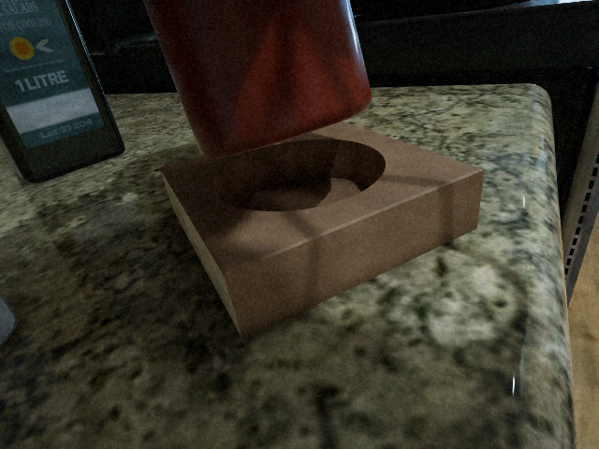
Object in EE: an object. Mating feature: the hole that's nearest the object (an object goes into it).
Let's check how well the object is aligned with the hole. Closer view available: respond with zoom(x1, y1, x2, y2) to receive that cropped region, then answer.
zoom(90, 0, 410, 320)
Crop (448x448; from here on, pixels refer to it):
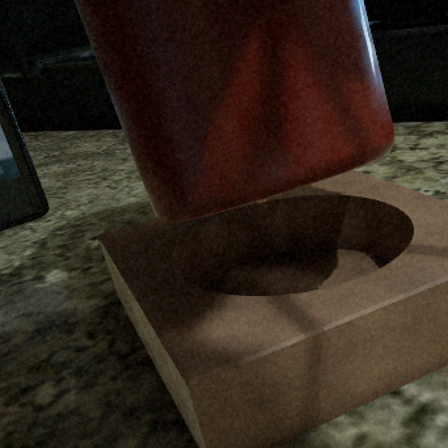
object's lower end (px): (277, 188)
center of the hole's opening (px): (291, 236)
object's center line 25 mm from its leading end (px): (251, 101)
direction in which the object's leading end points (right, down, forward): [0.29, 0.92, 0.28]
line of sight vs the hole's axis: 68°
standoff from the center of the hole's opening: 14.4 mm
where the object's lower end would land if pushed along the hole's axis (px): (284, 233)
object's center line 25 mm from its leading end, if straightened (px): (264, 98)

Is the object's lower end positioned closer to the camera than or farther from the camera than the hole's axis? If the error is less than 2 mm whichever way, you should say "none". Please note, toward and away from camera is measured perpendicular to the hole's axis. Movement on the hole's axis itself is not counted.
farther

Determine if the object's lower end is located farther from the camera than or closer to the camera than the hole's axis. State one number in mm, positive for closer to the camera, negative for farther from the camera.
-2.8

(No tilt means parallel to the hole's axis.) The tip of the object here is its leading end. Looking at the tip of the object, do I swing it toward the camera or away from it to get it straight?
Away

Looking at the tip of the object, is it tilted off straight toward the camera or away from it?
Toward

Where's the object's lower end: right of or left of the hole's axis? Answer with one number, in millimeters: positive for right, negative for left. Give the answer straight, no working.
-1.8

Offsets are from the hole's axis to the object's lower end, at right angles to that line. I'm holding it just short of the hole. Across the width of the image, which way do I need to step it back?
To the right.

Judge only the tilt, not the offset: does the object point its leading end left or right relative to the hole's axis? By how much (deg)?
9° right
